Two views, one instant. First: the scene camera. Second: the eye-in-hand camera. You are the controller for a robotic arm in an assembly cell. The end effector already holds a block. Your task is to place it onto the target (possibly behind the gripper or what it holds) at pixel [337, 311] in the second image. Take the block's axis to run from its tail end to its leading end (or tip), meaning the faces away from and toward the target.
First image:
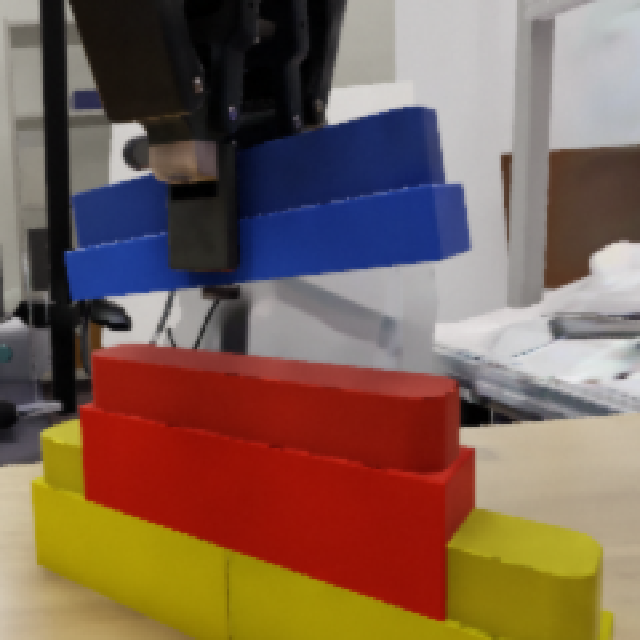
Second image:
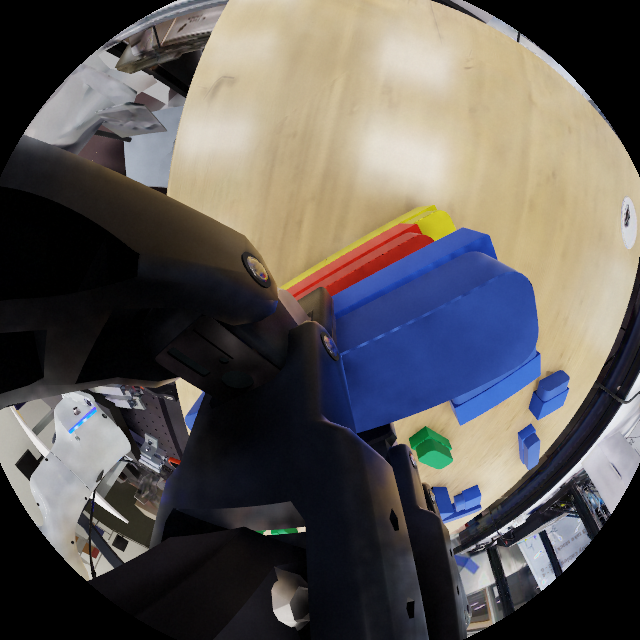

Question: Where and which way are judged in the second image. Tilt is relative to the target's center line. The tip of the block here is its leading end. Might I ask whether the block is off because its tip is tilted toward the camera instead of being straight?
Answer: Yes

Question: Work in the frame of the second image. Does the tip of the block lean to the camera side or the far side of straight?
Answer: It leans to the camera side, by 4°.

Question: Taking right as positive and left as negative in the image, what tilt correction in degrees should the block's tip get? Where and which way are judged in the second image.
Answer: -5°

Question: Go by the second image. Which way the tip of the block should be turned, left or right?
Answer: It should be turned to the left.

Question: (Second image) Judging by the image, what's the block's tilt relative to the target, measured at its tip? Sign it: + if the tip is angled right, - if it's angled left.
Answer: 5°
